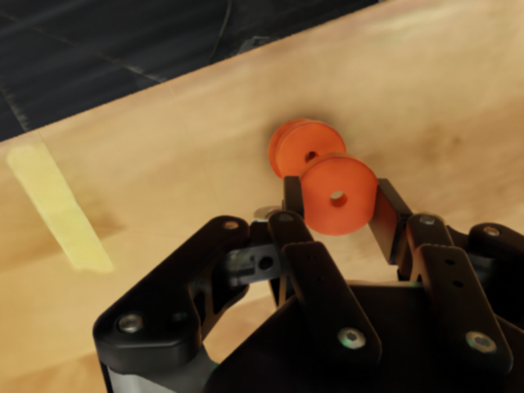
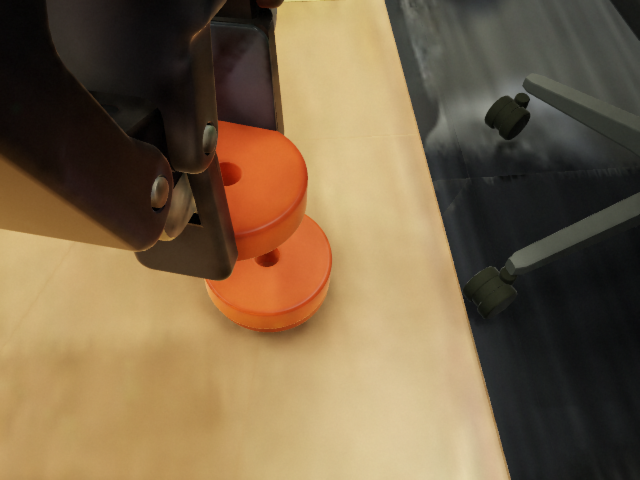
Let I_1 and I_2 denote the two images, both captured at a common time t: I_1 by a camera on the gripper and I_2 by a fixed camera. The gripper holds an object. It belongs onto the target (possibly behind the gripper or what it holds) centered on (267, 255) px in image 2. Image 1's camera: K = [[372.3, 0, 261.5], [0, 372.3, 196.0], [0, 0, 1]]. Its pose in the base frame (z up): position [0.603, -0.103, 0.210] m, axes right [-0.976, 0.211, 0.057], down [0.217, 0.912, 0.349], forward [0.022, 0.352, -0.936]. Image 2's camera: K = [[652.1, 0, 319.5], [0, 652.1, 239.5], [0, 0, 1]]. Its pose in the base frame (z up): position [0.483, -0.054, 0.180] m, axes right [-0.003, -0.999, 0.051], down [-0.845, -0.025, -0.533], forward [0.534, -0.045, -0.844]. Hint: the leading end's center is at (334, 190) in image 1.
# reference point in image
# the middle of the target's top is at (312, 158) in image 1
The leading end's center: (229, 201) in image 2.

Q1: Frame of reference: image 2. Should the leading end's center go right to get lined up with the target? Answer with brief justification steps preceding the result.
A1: Leading end at (229, 201), target at (267, 255)
Gap along the axis ≈ 30.3 mm
Pushed straight on, it lands at (237, 265)
Its miss has a component of 30.9 px left
Scale that way ≈ 3.58 px/mm
Offset = 30.9 / 3.58 = 8.6 mm
Answer: Yes

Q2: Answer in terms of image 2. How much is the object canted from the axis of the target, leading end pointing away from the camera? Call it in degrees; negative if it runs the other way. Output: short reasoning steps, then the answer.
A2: Leading end at (229, 201)
10 mm back along its center line: (227, 173)
If it were straight, that would be at (227, 176)
The difference has a component of 3.2 px away from the camera
At about 3.48 px/mm, that's 3.2 / 3.48 = 0.9 mm
Its back end leans asin(0.9 / 10) = 5° that way, so its leading end points toward the camera
Answer: -5

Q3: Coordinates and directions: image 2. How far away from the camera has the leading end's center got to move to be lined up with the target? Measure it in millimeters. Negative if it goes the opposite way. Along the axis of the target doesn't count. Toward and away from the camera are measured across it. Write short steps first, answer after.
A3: Image 2: leading end at (229, 201), target at (267, 255)
Image 1: leading end at (334, 190), target at (312, 158)
Let g be the gap along the axis, d the offset away from image 2's camera, and s the offset to the right in image 2
s ≈ -8.6 mm
In image 2 it looks 13.2 mm out along the axis: 0.51 g + 0.86 d + 0.04 s = 13.2
In image 1 it looks -0.5 mm across the axis (right is positive): -0.95 d + 0.31 s = -0.5
Solving: g = 30.4 mm, d = -2.3 mm
Answer: 2.3
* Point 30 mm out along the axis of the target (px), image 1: (324, 174)
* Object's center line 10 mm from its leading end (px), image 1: (337, 198)
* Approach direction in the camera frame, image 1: [-0.06, -0.35, 0.94]
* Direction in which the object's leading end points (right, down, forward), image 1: [0.03, -0.37, 0.93]
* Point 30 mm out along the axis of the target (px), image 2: (265, 192)
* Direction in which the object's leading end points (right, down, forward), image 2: [-0.05, 0.61, 0.79]
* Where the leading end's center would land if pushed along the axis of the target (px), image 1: (320, 171)
